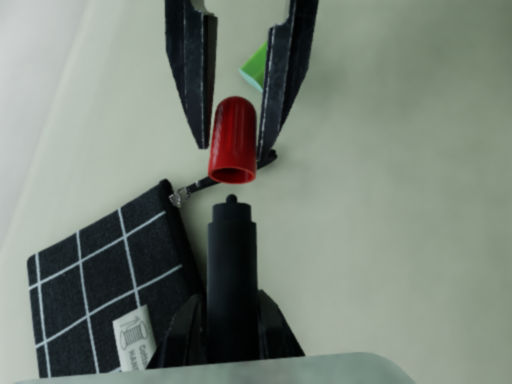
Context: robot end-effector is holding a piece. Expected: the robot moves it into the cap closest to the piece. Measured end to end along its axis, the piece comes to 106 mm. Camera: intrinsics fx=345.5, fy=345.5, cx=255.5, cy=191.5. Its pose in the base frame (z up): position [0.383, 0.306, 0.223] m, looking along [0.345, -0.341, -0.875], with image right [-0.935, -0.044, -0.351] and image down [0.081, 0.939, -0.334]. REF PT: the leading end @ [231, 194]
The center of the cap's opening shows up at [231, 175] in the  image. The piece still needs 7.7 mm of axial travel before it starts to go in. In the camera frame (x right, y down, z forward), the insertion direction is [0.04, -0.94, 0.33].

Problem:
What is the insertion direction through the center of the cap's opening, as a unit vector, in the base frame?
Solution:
[0.00, -1.00, 0.02]

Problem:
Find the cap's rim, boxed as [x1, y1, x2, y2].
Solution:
[211, 167, 252, 183]

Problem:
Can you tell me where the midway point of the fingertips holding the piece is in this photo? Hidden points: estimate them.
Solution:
[233, 292]

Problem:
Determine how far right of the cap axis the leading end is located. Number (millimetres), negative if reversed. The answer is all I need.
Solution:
0.3

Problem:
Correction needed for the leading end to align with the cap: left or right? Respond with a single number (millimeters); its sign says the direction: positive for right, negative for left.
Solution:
-0.3

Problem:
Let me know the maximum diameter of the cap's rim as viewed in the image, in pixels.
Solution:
41 px

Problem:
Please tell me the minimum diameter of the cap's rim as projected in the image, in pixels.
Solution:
15 px

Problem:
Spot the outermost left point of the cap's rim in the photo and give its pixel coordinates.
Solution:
[211, 174]

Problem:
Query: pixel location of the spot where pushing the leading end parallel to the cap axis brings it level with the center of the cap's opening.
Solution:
[232, 176]

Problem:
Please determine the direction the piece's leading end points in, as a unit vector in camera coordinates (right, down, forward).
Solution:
[-0.03, -0.96, 0.27]

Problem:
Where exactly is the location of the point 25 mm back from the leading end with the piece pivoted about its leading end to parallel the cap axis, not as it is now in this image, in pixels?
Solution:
[227, 257]

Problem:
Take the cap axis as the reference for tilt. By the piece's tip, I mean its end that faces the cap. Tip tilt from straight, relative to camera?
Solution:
3° toward the camera.

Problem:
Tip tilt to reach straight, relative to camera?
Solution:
3° away from the camera.

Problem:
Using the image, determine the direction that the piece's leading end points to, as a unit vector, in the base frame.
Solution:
[0.04, -0.99, 0.10]

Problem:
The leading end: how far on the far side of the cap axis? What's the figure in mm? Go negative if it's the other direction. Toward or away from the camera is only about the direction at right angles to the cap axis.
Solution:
0.1

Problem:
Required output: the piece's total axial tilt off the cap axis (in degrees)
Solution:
5°

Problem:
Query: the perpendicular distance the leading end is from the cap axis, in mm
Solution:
0.3 mm
